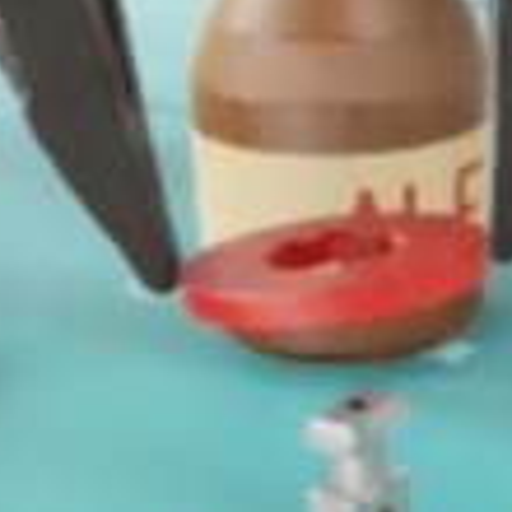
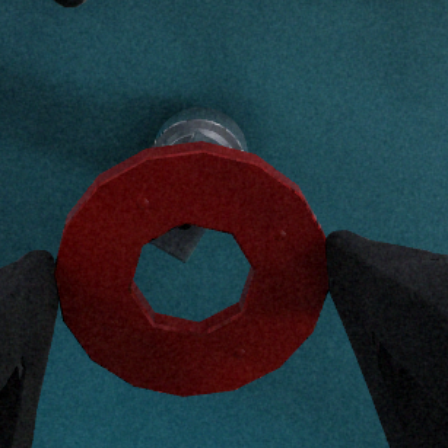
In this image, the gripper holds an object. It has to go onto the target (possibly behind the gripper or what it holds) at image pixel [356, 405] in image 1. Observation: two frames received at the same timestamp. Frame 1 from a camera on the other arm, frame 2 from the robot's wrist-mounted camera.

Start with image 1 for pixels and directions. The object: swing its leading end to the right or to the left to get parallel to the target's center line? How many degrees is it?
Left, 5 degrees

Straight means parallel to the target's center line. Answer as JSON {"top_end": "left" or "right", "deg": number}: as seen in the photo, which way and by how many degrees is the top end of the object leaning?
{"top_end": "left", "deg": 5}

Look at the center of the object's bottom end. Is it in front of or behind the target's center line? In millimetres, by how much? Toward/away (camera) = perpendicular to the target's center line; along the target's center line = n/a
Behind, 2 mm

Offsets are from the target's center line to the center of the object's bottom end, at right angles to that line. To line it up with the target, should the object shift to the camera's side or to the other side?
the camera's side

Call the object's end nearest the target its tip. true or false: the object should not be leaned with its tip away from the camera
false

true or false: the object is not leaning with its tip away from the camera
true

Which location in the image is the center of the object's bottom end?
(336, 283)

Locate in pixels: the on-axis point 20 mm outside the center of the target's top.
(352, 277)

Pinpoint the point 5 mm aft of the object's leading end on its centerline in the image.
(331, 248)

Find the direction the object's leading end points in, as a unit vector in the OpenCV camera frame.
[0.12, 0.91, 0.39]

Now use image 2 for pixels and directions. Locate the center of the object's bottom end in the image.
(191, 267)

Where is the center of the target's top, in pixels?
(183, 222)

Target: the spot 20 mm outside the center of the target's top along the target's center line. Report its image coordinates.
(174, 258)

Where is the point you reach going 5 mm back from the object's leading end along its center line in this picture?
(192, 281)

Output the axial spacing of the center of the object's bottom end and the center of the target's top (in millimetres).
18 mm

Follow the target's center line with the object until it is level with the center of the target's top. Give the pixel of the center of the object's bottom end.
(198, 233)

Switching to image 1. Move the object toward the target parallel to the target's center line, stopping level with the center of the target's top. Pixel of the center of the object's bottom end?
(340, 398)

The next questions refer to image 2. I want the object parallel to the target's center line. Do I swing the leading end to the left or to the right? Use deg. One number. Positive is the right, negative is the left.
7

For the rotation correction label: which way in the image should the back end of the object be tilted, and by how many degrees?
Left, 7°
